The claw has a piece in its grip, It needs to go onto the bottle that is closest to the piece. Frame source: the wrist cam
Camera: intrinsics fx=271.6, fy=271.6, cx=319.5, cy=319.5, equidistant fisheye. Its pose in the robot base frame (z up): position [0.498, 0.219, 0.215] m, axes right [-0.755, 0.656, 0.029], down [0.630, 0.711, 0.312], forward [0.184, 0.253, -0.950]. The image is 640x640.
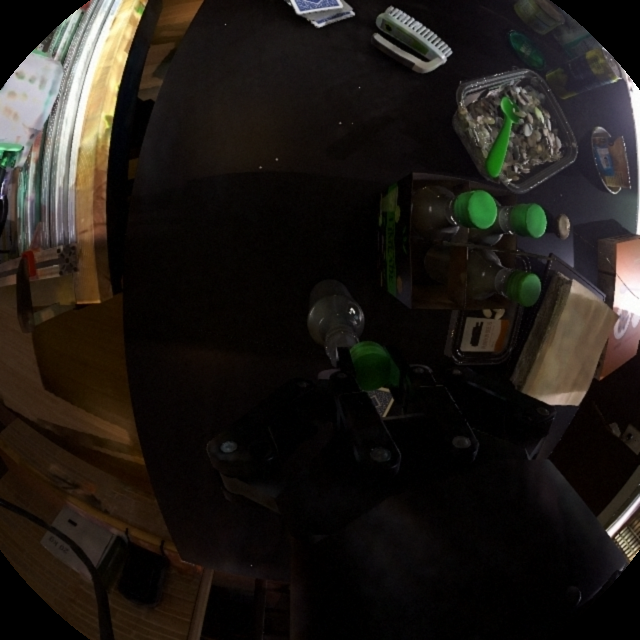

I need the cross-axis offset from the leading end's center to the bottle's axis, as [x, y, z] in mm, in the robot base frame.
[10.2, -6.9, 0.0]
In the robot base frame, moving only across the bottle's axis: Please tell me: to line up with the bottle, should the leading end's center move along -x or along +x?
+x
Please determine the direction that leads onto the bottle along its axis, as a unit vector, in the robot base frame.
[0.00, 0.00, -1.00]
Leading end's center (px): (366, 359)
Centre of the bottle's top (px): (345, 356)
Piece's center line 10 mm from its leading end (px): (369, 366)
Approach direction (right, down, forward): [-0.03, -0.31, 0.95]
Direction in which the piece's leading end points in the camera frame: [-0.02, -0.31, 0.95]
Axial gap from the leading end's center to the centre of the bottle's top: 7.6 mm
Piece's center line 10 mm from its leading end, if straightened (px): (369, 366)
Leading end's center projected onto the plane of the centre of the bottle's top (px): (363, 354)
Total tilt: 0 deg
